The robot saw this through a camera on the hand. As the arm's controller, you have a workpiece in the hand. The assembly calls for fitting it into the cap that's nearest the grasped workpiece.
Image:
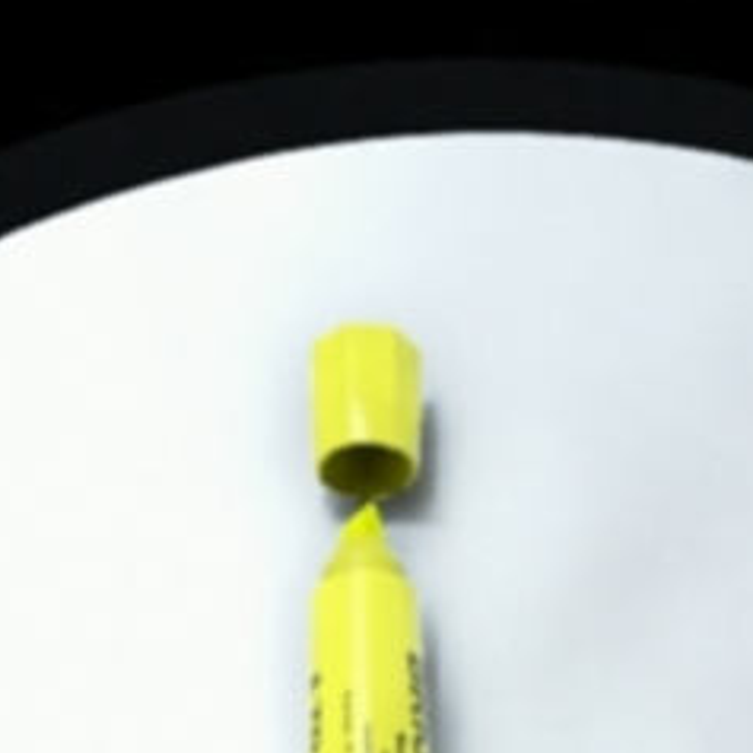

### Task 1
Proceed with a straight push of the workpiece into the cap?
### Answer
Yes. It's lined up and straight, so slide it straight in.
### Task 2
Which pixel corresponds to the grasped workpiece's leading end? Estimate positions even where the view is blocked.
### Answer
(363, 508)
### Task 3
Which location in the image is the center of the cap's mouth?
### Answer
(366, 471)
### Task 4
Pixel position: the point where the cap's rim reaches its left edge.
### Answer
(319, 472)
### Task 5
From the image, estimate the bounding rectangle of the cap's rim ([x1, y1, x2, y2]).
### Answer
[319, 443, 412, 497]
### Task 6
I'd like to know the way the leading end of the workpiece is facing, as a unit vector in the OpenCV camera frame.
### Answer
[-0.05, -0.78, 0.62]
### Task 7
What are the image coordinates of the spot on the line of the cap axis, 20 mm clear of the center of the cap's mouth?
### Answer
(367, 581)
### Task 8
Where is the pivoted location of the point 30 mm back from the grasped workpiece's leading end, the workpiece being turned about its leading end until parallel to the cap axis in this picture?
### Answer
(365, 684)
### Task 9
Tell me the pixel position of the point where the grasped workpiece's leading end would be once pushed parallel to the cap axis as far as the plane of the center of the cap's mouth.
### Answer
(362, 472)
